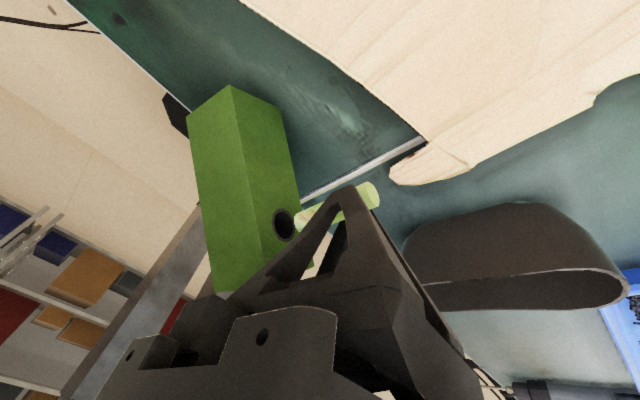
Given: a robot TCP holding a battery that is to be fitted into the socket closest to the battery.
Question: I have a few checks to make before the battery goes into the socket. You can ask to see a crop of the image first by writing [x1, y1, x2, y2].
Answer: [230, 180, 330, 280]
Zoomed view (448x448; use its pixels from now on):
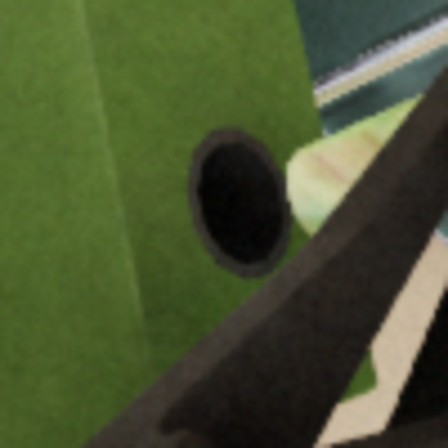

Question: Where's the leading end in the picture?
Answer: (314, 199)

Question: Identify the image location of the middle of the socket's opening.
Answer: (242, 201)

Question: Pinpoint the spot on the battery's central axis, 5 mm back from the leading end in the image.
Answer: (343, 187)

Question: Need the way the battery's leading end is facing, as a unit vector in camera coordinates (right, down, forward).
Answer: [-0.80, 0.37, 0.48]

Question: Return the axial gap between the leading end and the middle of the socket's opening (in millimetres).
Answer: 7 mm

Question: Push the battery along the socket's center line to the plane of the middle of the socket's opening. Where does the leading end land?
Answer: (273, 210)

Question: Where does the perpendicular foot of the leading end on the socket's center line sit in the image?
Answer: (284, 190)

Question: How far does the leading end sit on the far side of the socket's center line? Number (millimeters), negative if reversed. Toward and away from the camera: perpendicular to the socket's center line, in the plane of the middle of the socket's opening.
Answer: 6

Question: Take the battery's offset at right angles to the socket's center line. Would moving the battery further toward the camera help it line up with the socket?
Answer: Yes
